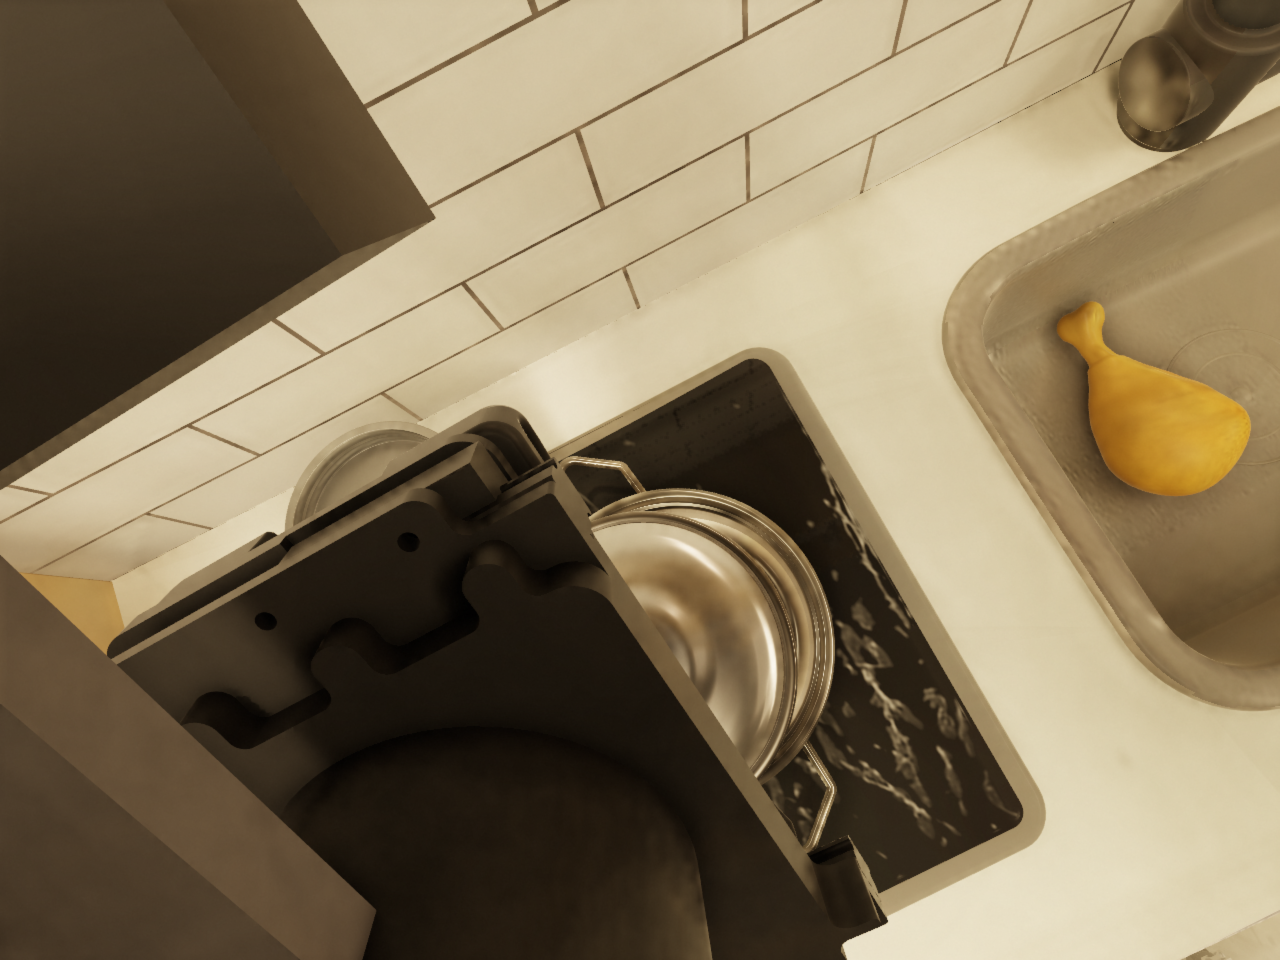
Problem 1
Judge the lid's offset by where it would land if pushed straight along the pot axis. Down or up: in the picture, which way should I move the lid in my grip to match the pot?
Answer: up

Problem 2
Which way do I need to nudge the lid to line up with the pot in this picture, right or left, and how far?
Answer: Right, 8.0 mm

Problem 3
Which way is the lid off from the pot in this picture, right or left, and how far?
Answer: Left, 8.0 mm

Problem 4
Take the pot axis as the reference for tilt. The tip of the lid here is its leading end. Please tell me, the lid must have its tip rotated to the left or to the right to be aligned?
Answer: To the left.
